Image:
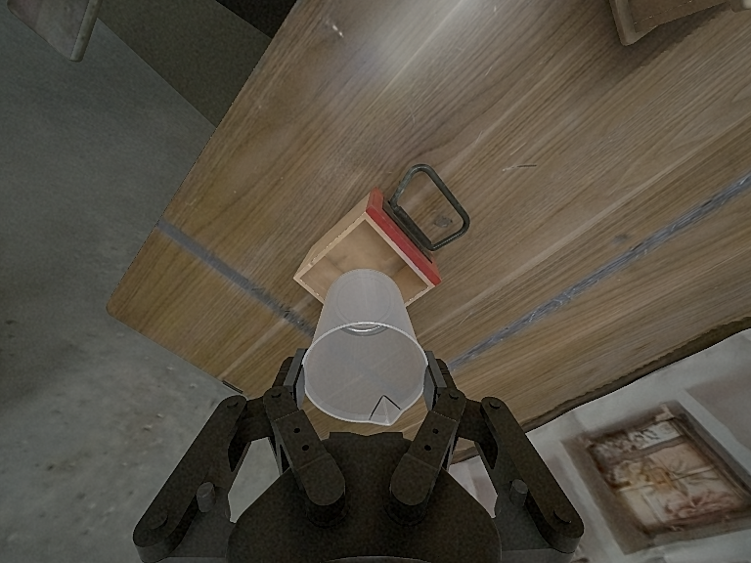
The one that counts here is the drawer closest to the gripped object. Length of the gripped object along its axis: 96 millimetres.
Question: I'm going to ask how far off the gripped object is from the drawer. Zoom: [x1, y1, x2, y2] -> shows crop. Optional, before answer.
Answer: [230, 60, 570, 400]
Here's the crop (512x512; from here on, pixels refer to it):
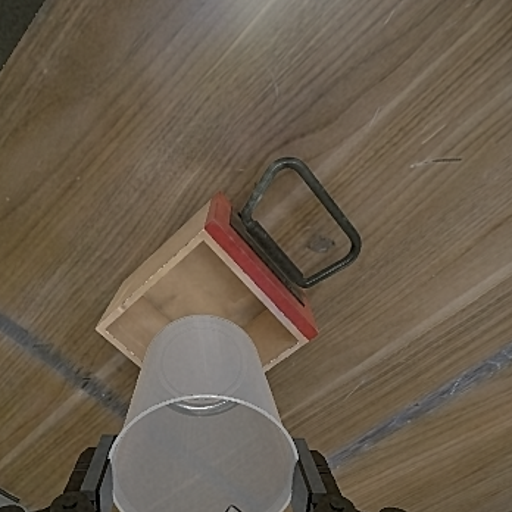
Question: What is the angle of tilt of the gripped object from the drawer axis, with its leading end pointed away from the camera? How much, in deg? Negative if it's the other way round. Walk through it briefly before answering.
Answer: Leading end at [201, 363]
50 mm back along its center line: [202, 411]
If it were straight, that would be at [194, 419]
The difference has a component of 9.2 px toward the camera
At about 1.56 px/mm, that's 9.2 / 1.56 = 5.9 mm
Its rear end leans asin(5.9 / 50) = 7° that way, so its leading end points away from the camera
Answer: 7
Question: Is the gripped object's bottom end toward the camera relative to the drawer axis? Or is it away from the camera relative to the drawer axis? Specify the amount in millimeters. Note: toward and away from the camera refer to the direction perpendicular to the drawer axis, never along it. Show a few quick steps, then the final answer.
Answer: Leading end at [201, 363], drawer at [201, 335]
Gap along the axis ≈ 59.7 mm
Pushed straight in, it lands at [208, 317]
Its miss has a component of 18.9 px toward the camera
Scale that way ≈ 1.2 px/mm
Offset = 18.9 / 1.2 = 15.8 mm
Answer: toward, 15.8 mm
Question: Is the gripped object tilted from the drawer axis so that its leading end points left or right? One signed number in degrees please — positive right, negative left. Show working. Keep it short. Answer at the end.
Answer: Leading end at [201, 363]
50 mm back along its center line: [202, 411]
If it were straight, that would be at [194, 419]
The difference has a component of 7.2 px right
At about 2.03 px/mm, that's 7.2 / 2.03 = 3.5 mm
Its rear end leans asin(3.5 / 50) = 4° that way, so its leading end points left
Answer: -4
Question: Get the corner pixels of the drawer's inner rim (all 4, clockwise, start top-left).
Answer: [103, 329], [203, 239], [300, 341], [200, 411]
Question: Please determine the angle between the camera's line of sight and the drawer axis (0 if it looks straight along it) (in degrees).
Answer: 30°
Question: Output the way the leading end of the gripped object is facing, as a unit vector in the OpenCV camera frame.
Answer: [-0.05, -0.40, 0.91]
